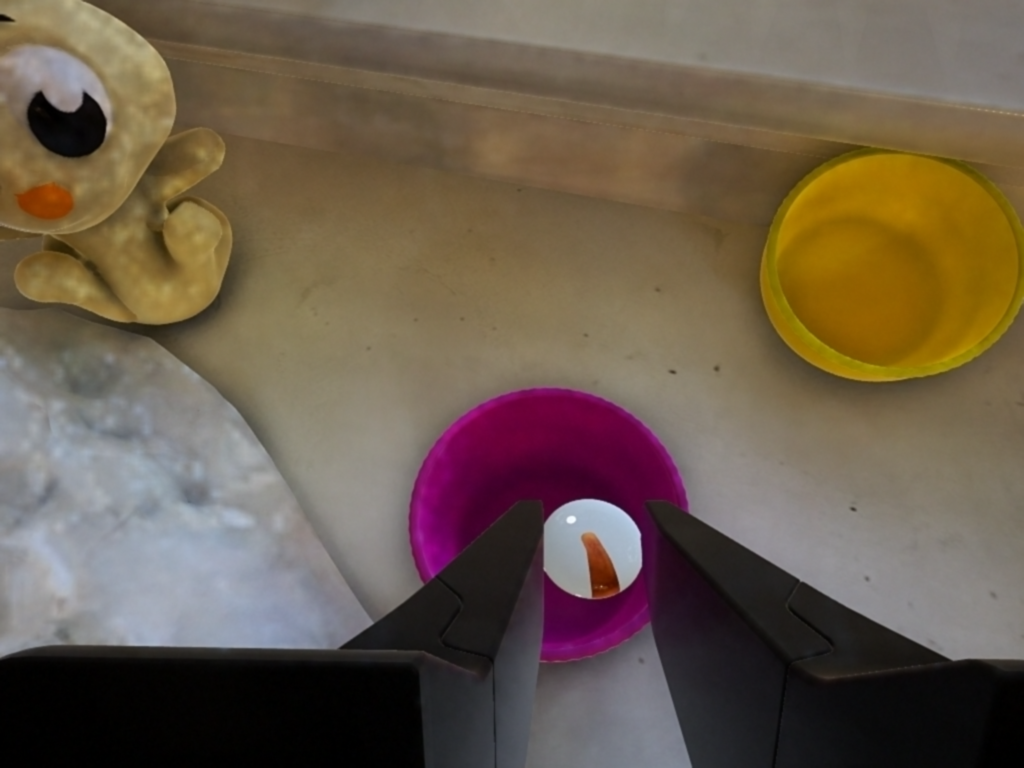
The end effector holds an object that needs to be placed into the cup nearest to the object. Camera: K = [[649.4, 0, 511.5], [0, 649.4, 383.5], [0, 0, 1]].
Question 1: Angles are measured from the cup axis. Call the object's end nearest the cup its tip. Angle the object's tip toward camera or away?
away
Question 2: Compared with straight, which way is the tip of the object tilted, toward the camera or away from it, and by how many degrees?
Toward the camera, 12.5°
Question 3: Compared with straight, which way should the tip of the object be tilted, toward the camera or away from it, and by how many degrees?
Away from the camera, 12.5°
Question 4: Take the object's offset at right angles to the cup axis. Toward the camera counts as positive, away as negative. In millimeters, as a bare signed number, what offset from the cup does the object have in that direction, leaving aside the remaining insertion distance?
13.0
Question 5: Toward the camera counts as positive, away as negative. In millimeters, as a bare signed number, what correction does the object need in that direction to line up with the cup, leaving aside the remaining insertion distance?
-13.0
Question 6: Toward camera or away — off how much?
13.0 mm toward the camera.
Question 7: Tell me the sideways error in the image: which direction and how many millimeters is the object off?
Right, 8.8 mm
